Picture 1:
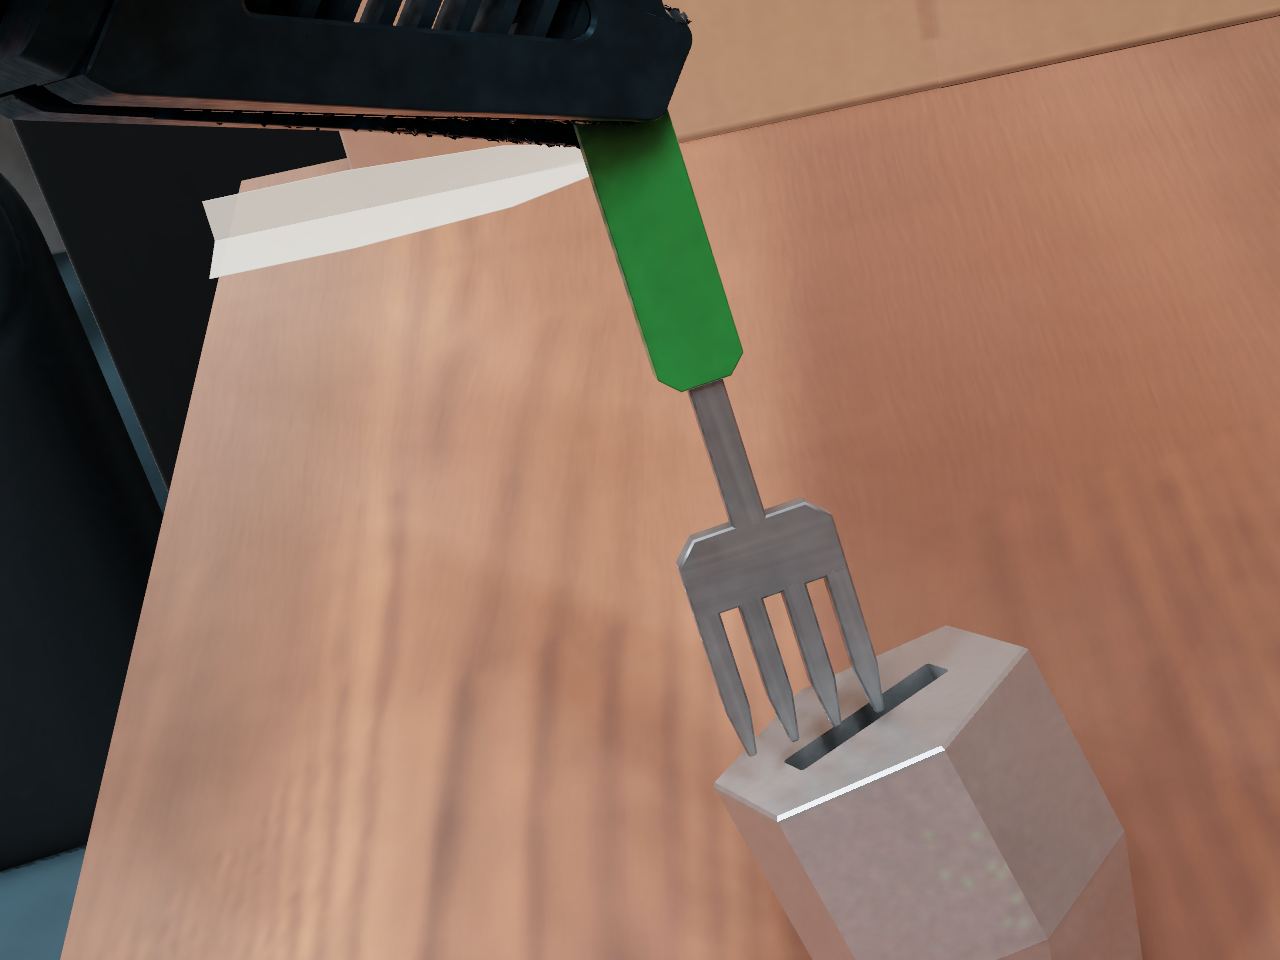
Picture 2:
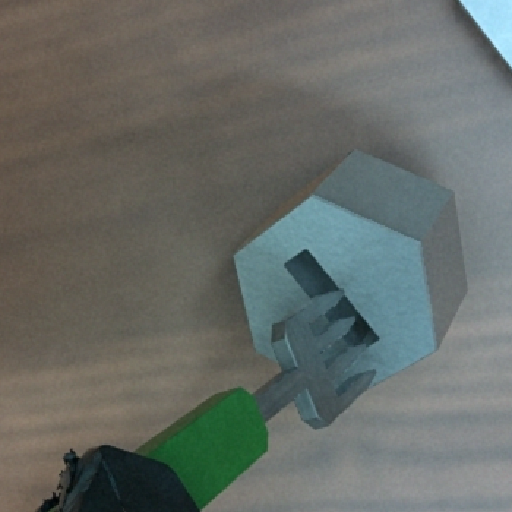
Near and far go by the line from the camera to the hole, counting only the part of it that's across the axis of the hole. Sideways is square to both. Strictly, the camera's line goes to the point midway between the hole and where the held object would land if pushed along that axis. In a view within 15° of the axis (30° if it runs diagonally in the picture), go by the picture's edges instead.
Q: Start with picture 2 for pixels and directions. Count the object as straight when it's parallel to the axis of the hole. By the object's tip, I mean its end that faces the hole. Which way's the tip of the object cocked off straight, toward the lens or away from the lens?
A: Away

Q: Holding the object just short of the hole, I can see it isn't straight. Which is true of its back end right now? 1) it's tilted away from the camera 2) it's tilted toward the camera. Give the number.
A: 2

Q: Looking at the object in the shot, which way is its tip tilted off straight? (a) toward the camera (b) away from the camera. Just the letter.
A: b

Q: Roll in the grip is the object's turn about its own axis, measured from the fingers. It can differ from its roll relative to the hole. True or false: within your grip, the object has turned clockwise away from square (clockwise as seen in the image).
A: True

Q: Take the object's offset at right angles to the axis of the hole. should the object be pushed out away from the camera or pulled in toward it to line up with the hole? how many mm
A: pulled in toward the camera, 1.6 mm

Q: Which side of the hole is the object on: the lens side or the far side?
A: the far side

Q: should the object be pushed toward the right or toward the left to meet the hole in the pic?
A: toward the left

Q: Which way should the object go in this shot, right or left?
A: It should go left.

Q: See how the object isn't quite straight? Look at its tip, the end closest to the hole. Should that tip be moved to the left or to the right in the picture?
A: Left

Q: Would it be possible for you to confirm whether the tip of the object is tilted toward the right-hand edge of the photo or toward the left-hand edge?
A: It is tilted toward the right-hand edge.

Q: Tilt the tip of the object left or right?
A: Left

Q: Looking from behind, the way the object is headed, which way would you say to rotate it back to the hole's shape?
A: Counterclockwise.

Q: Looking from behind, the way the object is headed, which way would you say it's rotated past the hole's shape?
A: Clockwise.

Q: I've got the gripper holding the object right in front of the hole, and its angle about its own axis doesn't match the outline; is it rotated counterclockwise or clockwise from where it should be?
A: It's rotated 14° clockwise from where it should be.
